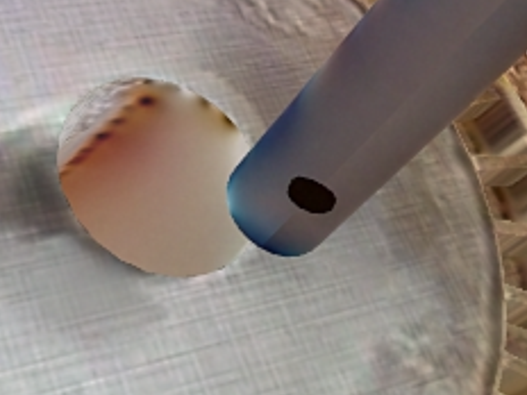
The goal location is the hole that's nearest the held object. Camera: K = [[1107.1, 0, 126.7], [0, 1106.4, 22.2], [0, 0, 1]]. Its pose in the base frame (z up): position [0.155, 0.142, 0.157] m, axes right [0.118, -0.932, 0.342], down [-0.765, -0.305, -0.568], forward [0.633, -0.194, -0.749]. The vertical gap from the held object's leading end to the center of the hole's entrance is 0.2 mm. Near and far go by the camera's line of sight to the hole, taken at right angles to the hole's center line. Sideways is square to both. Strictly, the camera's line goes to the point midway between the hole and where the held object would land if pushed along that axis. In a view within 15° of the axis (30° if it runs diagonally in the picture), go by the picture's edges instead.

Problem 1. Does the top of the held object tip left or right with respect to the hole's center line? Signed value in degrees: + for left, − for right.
1

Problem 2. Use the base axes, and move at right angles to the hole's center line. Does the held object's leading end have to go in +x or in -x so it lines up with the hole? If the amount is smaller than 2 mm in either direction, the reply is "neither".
neither

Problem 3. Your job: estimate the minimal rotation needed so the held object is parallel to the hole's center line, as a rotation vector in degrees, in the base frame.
[1, 0, 0]

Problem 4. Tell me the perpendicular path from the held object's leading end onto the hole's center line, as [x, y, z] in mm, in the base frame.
[0.2, 15.2, 0.0]

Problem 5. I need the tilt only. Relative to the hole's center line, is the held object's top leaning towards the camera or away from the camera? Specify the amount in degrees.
0°

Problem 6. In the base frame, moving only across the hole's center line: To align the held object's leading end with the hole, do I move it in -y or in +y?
+y
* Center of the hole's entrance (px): (163, 172)
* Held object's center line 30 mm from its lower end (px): (399, 77)
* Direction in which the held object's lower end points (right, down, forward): [-0.33, 0.58, 0.75]
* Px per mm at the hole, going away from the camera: 6.6
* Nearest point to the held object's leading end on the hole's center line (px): (164, 171)
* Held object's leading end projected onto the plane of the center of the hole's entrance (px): (275, 207)
